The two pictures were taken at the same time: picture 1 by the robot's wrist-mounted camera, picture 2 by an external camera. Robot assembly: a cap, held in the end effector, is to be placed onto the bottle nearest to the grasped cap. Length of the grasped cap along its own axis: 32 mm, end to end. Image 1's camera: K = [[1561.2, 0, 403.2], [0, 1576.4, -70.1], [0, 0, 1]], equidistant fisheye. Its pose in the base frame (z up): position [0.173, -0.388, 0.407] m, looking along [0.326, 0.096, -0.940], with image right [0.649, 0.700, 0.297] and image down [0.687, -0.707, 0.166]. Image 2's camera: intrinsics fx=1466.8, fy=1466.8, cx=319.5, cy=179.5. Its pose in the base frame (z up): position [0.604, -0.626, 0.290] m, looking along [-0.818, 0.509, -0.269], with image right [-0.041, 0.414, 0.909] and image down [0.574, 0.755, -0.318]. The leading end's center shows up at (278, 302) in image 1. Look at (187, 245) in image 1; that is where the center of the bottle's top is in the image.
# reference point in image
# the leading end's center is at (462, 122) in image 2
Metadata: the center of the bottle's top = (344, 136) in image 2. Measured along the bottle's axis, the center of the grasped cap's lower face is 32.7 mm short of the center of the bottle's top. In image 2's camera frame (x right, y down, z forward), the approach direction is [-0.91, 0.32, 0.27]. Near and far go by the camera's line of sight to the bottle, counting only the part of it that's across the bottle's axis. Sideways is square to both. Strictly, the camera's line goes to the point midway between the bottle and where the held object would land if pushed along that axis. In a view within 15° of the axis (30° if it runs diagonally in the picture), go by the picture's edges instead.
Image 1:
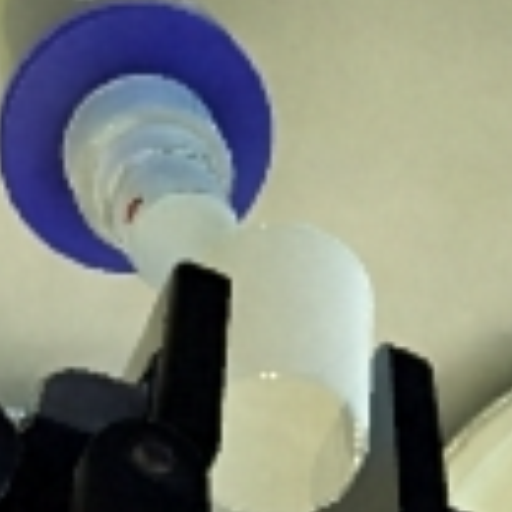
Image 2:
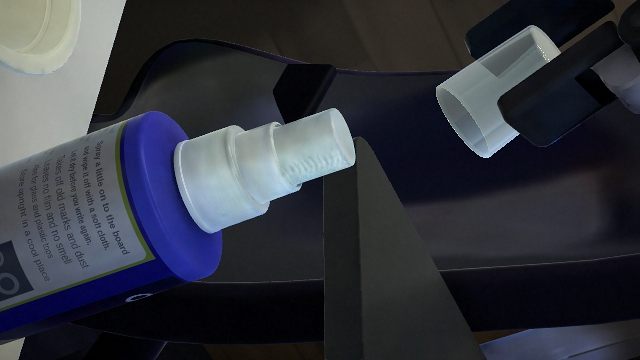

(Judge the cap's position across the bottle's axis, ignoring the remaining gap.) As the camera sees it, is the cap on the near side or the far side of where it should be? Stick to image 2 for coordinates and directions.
the far side
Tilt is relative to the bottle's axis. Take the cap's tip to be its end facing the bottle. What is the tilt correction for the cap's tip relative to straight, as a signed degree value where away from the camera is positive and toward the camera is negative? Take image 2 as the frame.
-6°
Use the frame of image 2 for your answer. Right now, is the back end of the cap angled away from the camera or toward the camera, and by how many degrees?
Toward the camera, 6 degrees
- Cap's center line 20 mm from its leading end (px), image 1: (275, 391)
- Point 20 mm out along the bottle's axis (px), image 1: (211, 296)
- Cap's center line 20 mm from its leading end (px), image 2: (520, 80)
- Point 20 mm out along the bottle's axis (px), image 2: (410, 112)
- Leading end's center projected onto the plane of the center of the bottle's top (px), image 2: (355, 159)
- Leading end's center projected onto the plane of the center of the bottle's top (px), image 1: (230, 218)
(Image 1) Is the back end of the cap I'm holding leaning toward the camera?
No.
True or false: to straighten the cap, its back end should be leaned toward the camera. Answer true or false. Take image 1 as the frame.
true
